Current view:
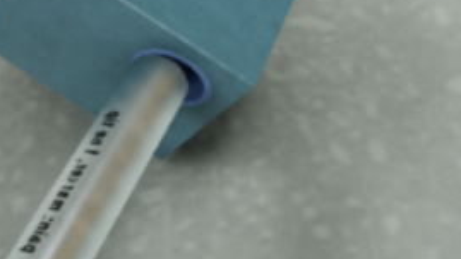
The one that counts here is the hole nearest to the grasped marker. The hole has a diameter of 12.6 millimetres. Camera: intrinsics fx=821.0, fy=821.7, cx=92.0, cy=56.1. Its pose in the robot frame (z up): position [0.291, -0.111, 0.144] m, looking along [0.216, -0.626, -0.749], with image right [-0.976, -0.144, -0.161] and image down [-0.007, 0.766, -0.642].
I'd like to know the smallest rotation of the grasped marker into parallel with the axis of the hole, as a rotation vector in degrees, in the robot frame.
[-7, 2, 0]

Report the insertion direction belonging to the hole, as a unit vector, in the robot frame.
[-0.31, -0.95, 0.00]

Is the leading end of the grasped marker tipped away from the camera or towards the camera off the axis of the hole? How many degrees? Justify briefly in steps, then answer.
Leading end at (161, 74)
30 mm back along its center line: (83, 205)
If it were straight, that would be at (85, 217)
The difference has a component of 8.6 px towards the camera
At about 2.53 px/mm, that's 8.6 / 2.53 = 3.4 mm
Its back end leans asin(3.4 / 30) = 7° that way, so its leading end points away from the camera
Answer: Away, 7°

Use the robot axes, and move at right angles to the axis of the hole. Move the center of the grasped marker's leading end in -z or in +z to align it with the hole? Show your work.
Move right ≈ 1.7 mm, along [-0.88, 0.29, -0.37]
Move away from the camera ≈ 2.7 mm, along [0.35, -0.11, -0.93]
z: 1.7 × -0.37 + 2.7 × -0.93 = -3.1 mm
Answer: -z

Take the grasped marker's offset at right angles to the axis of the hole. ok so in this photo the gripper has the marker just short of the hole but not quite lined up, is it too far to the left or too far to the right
too far to the left

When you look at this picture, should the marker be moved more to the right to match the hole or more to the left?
right

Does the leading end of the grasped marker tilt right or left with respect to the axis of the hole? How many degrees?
Right, 2°

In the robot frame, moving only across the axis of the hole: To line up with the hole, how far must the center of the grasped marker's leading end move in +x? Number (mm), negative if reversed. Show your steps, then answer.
Move right ≈ 1.7 mm, along [-0.88, 0.29, -0.37]
Move away from the camera ≈ 2.7 mm, along [0.35, -0.11, -0.93]
x: 1.7 × -0.88 + 2.7 × 0.35 = -0.6 mm
Answer: -0.6

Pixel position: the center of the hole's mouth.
(170, 78)

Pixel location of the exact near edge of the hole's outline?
(180, 60)

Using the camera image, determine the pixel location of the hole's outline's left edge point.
(139, 61)

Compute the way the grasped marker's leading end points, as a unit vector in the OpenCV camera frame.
[0.45, -0.65, 0.62]

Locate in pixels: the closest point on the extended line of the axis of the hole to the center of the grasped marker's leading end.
(166, 86)

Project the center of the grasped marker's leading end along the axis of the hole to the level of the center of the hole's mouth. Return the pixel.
(166, 66)
